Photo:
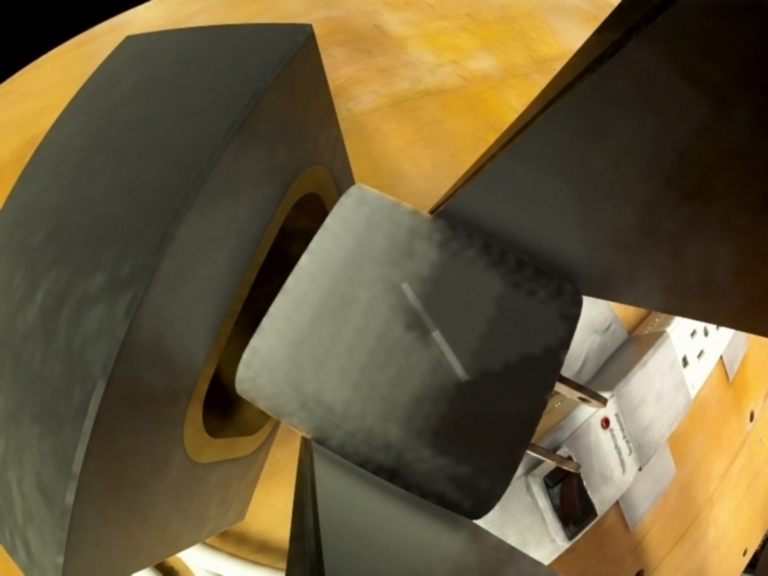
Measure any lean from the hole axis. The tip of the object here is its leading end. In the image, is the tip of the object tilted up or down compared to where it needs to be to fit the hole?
up
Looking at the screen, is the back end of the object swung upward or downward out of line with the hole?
downward
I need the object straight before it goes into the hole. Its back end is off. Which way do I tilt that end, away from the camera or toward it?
Toward the camera.
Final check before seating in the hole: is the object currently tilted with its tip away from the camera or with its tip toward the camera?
It is tilted with its tip 3° toward the camera.
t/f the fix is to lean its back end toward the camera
true
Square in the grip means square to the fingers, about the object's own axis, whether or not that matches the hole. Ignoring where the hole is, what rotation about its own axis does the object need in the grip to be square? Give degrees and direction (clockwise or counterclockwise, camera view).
3° counterclockwise
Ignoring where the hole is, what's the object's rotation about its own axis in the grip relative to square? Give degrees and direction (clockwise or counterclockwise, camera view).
3° clockwise
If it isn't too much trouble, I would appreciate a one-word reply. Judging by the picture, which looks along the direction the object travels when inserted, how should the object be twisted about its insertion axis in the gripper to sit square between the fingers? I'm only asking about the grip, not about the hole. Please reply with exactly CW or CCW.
CCW
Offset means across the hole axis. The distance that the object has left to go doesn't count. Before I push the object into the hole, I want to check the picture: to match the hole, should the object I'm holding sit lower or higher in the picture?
lower
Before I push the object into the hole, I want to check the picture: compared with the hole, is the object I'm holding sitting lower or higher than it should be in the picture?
higher
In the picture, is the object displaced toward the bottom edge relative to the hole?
No
